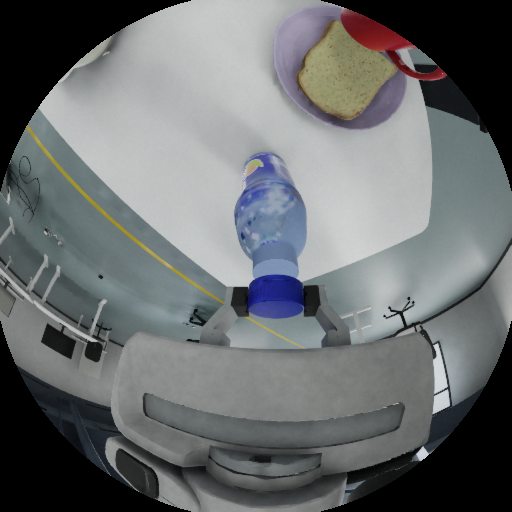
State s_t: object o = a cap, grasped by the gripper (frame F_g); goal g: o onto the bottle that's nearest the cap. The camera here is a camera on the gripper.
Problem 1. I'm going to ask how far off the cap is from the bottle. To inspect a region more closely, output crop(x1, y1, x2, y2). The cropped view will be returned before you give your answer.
crop(240, 230, 340, 330)
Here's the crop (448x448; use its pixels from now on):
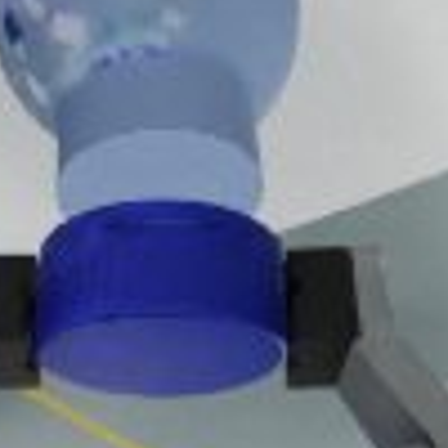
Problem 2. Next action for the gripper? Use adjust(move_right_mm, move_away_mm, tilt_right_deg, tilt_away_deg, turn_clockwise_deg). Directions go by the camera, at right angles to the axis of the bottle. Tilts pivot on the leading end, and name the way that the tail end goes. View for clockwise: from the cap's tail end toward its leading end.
adjust(0.5, -6.7, 4, -5, 0)
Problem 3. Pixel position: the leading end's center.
(162, 261)
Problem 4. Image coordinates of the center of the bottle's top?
(160, 197)
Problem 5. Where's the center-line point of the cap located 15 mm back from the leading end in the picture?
(161, 346)
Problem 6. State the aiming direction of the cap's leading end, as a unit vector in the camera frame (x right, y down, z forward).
[0.06, -0.80, 0.60]
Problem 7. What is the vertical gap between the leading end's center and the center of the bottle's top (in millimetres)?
8 mm
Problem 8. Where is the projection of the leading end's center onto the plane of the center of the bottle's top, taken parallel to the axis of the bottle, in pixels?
(159, 221)
